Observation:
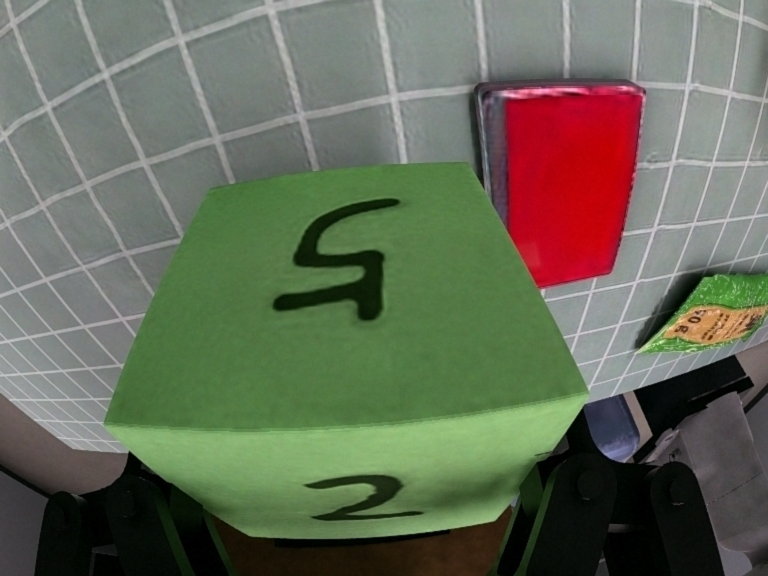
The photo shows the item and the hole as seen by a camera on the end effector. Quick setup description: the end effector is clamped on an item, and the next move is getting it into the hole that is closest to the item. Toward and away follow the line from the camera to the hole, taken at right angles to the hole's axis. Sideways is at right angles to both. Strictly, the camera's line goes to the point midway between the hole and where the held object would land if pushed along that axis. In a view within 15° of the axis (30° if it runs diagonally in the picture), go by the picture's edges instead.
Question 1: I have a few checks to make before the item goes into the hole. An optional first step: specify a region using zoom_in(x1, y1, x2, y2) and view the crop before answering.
zoom_in(190, 116, 650, 576)
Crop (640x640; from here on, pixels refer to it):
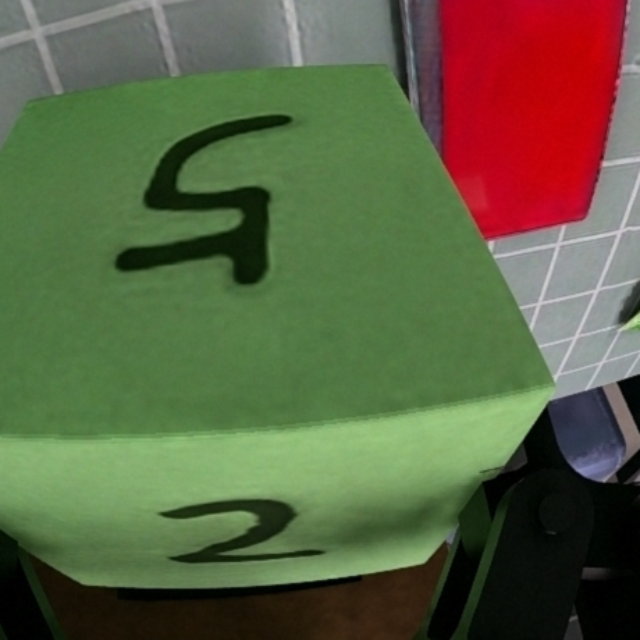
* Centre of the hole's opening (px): [229, 485]
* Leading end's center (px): [244, 436]
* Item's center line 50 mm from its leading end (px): [215, 293]
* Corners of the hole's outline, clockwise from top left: [127, 398], [328, 372], [362, 582], [117, 600]
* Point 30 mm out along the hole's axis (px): [206, 448]
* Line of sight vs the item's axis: 27 degrees
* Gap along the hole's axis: 48 mm
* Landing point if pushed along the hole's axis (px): [273, 498]
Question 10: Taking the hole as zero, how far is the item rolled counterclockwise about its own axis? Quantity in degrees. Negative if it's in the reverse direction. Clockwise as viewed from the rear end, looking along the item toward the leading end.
-1
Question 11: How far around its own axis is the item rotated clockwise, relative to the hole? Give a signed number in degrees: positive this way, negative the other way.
1
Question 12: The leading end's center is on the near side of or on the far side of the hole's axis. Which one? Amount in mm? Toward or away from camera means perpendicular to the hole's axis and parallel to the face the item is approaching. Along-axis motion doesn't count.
Near side, 11 mm
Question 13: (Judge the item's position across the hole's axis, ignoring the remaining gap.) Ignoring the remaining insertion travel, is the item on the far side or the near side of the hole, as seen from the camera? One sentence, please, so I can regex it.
It is on the near side.
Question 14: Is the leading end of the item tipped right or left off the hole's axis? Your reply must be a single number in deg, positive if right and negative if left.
-5
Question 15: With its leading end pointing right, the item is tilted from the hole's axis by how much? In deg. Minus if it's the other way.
-5
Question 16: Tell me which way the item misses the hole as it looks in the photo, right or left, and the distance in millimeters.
Right, 10 millimeters
